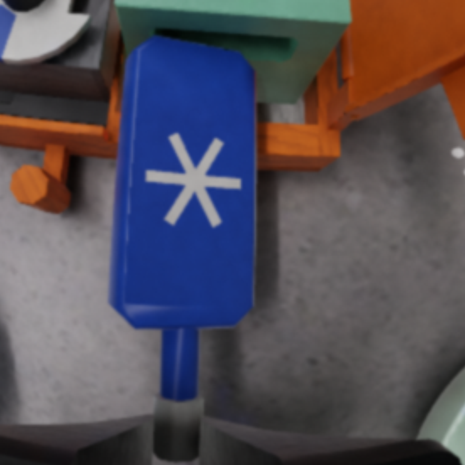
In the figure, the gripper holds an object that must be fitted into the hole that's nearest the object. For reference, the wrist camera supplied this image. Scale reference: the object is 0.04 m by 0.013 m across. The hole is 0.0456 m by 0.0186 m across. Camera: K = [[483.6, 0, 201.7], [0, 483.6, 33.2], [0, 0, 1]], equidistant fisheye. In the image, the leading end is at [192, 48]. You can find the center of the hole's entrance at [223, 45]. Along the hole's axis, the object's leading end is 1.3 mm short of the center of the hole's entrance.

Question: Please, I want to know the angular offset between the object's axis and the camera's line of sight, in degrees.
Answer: 67
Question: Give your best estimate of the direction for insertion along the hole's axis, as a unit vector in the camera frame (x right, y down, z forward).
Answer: [0.06, -0.89, 0.44]
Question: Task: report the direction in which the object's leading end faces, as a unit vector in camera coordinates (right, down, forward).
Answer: [0.03, -0.91, 0.42]
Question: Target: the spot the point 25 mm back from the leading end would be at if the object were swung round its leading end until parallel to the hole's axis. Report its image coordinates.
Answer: [186, 125]
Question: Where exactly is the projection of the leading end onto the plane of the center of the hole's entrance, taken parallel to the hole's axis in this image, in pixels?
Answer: [193, 44]
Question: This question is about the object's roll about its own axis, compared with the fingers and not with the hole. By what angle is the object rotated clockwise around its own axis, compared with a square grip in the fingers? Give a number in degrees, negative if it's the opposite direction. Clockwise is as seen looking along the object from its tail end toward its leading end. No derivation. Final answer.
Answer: 19
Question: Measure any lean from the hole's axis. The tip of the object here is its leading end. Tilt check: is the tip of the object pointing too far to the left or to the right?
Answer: left
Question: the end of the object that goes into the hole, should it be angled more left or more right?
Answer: right
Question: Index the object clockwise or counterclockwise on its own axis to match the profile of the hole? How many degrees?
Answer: 20° counterclockwise
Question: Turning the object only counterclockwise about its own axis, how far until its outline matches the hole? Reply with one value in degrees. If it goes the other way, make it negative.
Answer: 20
